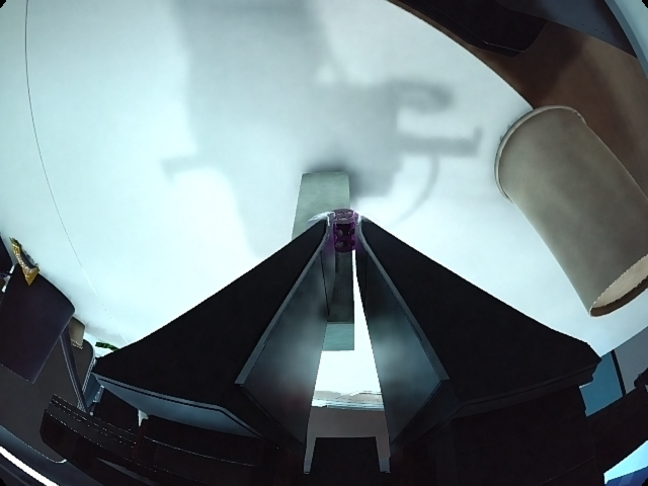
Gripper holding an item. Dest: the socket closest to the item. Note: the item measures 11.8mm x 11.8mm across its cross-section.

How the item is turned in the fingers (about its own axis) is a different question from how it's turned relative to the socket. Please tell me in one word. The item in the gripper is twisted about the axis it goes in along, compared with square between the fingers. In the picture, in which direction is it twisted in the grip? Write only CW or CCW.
CCW
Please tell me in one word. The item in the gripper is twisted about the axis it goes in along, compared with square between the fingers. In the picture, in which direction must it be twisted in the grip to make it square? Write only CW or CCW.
CW
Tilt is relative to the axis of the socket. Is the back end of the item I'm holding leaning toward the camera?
No.
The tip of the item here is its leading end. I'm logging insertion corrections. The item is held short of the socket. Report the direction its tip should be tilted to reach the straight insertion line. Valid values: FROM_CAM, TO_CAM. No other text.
FROM_CAM
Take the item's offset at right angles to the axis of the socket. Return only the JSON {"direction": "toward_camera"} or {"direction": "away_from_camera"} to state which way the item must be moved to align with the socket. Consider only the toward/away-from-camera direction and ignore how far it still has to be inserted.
{"direction": "toward_camera"}
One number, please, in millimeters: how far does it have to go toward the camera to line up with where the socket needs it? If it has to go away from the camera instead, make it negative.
+2 mm
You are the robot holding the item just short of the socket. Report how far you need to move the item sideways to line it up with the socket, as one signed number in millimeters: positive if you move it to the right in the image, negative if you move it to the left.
-9 mm
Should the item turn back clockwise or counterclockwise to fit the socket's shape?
clockwise
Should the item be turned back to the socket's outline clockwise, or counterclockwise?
clockwise
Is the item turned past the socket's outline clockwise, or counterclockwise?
counterclockwise
